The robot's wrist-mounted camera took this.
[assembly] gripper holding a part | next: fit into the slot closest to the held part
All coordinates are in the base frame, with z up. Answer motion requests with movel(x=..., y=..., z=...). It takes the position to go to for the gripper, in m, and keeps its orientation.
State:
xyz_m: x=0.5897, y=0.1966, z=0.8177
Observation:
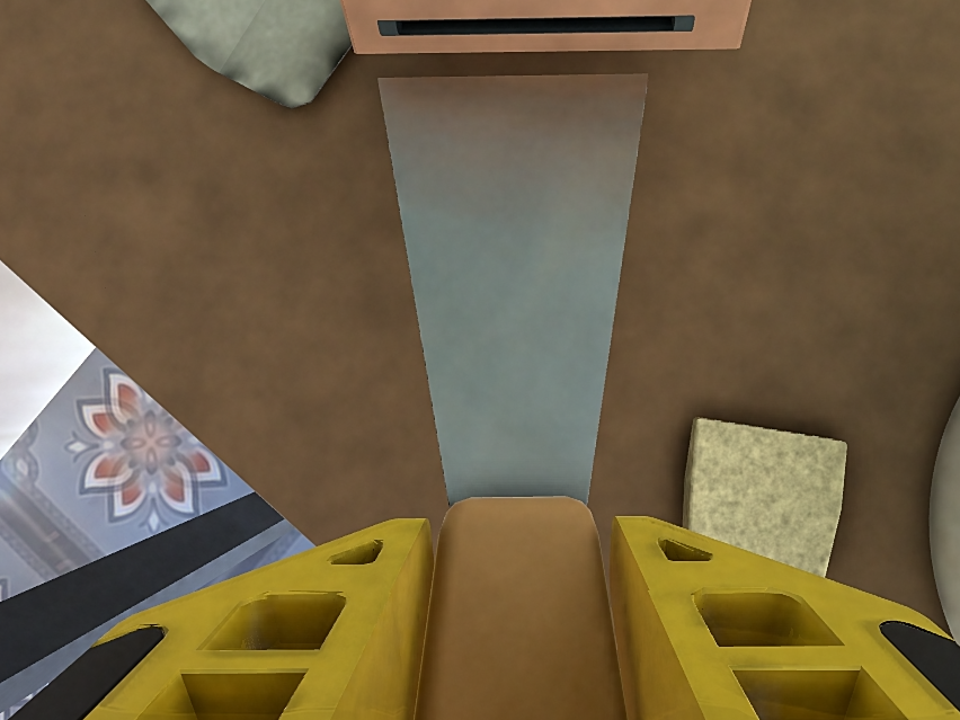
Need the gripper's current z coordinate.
0.8177
